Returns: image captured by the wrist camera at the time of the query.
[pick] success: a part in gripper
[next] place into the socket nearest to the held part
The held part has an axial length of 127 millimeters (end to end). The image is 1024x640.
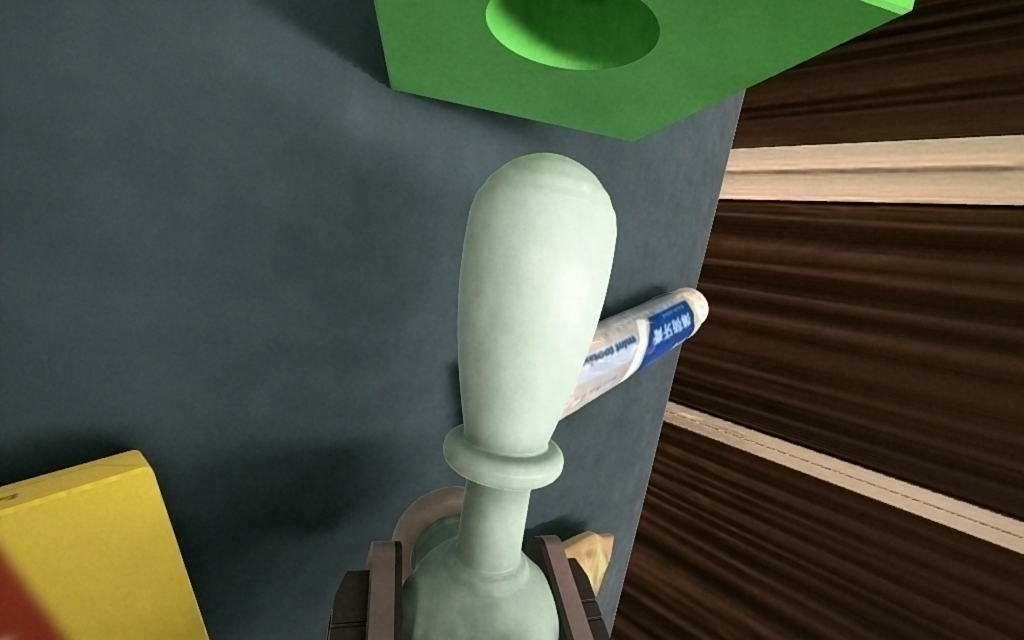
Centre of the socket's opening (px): (571, 31)
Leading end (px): (554, 156)
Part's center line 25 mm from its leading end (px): (534, 273)
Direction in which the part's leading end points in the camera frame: [0.17, -0.98, -0.10]
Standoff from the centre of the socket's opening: 0.022 m
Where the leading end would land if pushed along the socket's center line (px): (571, 44)

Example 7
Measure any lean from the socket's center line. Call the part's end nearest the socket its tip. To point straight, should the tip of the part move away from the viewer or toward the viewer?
toward

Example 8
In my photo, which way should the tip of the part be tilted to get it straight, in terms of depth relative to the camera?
Toward the camera

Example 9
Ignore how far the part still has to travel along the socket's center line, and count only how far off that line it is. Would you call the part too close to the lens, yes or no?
No

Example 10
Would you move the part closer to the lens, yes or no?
Yes

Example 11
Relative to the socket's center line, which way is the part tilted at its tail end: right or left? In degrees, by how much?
1 degree left
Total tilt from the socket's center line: 3 degrees
